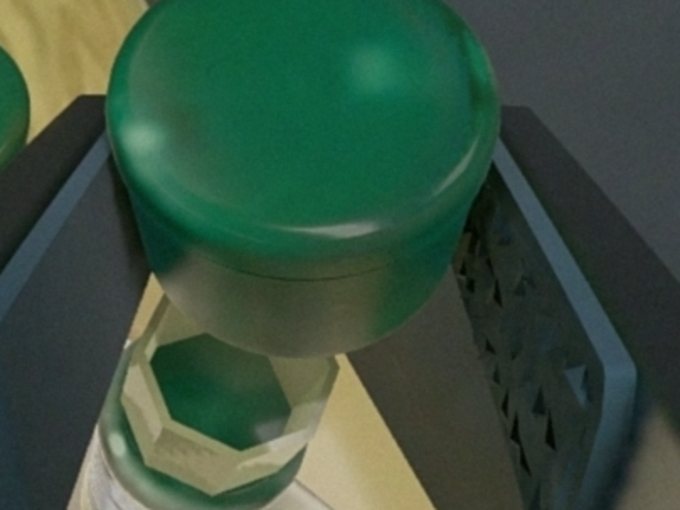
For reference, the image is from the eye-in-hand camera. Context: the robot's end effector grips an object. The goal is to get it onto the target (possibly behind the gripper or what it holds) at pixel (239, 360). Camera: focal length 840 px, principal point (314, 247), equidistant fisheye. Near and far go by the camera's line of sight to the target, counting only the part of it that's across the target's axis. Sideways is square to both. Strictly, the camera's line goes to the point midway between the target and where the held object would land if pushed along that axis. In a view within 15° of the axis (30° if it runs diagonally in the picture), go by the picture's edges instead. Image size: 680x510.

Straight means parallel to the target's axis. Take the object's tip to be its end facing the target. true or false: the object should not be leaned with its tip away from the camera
true

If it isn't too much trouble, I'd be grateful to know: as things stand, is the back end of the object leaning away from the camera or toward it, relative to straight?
Toward

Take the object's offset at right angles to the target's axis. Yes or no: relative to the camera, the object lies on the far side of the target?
Yes

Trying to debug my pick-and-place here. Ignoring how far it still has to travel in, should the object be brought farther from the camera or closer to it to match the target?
Closer

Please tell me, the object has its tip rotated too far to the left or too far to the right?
Too far to the right.

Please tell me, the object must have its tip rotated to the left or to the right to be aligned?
To the left.
